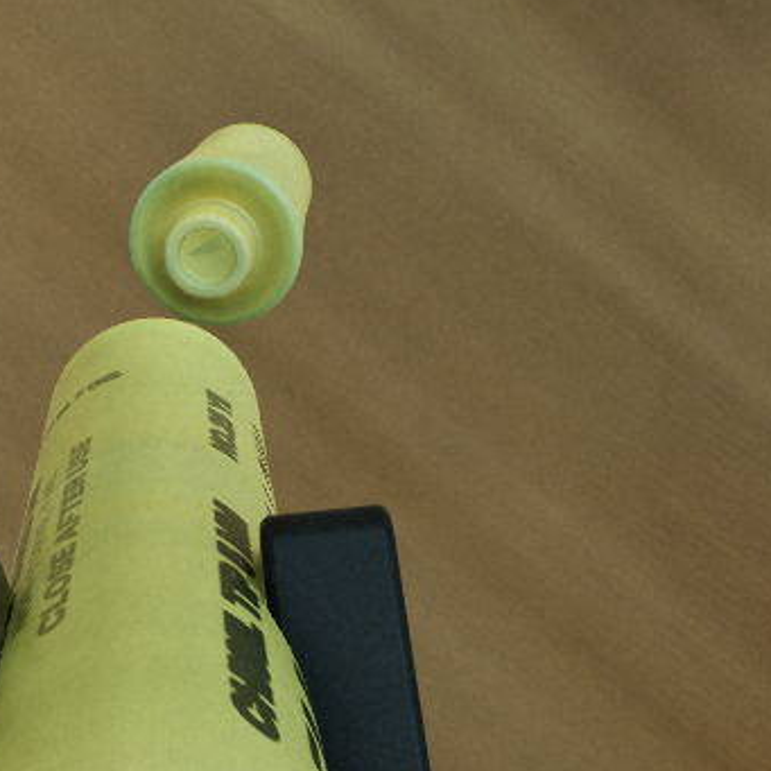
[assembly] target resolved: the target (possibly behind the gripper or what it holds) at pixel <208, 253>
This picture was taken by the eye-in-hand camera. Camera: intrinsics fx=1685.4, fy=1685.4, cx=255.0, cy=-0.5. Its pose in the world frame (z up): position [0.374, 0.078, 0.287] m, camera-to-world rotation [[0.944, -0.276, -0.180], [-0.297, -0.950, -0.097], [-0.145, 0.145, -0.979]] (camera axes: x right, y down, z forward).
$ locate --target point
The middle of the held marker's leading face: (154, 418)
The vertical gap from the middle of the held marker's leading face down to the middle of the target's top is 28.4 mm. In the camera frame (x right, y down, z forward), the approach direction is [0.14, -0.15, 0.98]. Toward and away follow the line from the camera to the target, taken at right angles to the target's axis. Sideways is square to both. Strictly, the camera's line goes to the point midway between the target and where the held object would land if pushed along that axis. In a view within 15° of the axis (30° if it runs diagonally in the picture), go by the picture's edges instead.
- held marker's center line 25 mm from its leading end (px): (152, 504)
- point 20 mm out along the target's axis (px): (171, 316)
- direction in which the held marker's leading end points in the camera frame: [-0.05, 0.00, 1.00]
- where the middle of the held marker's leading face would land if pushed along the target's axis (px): (209, 312)
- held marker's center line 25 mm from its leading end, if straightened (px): (84, 550)

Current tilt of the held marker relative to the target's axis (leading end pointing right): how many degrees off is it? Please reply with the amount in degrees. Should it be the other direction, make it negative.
-6

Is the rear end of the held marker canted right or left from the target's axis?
right

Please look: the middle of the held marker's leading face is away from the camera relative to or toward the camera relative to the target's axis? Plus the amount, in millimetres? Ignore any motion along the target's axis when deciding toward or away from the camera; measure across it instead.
5.6 mm away

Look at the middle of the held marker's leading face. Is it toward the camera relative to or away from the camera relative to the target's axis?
away

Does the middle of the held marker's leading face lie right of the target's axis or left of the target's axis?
right

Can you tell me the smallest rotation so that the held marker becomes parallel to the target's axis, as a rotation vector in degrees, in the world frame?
[5, -13, 0]

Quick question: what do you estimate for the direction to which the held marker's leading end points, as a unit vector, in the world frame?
[-0.23, -0.08, -0.97]

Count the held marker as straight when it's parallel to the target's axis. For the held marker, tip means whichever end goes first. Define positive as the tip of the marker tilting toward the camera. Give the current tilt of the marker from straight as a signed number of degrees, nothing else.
-13

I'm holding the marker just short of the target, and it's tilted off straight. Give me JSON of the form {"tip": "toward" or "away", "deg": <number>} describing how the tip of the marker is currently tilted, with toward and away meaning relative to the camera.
{"tip": "away", "deg": 13}

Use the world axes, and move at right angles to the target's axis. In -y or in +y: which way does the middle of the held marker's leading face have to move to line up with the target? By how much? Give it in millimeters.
6.1 mm +y

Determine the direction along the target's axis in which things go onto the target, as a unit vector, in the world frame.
[0.00, 0.00, -1.00]

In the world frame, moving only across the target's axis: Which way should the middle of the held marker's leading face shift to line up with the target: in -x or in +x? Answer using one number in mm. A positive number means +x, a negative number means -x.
1.8
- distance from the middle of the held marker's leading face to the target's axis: 6.4 mm
